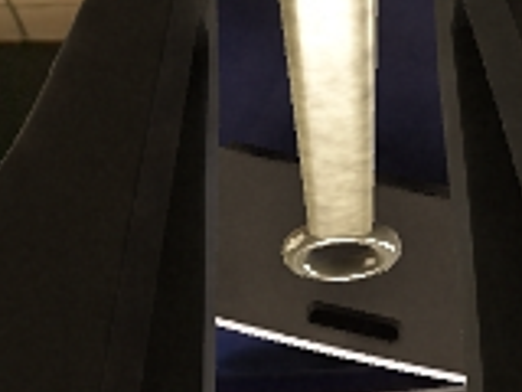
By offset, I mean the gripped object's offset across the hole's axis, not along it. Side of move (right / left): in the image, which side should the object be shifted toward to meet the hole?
Right
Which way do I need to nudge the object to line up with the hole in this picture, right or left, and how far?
Right, 2.0 mm
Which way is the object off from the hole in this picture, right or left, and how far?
Left, 2.0 mm
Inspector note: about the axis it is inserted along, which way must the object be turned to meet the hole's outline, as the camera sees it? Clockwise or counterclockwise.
clockwise
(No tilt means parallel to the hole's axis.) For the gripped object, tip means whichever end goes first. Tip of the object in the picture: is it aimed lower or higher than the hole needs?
lower
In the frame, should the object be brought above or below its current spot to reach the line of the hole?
Below
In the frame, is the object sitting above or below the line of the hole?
Above
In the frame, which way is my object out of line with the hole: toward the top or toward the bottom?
top
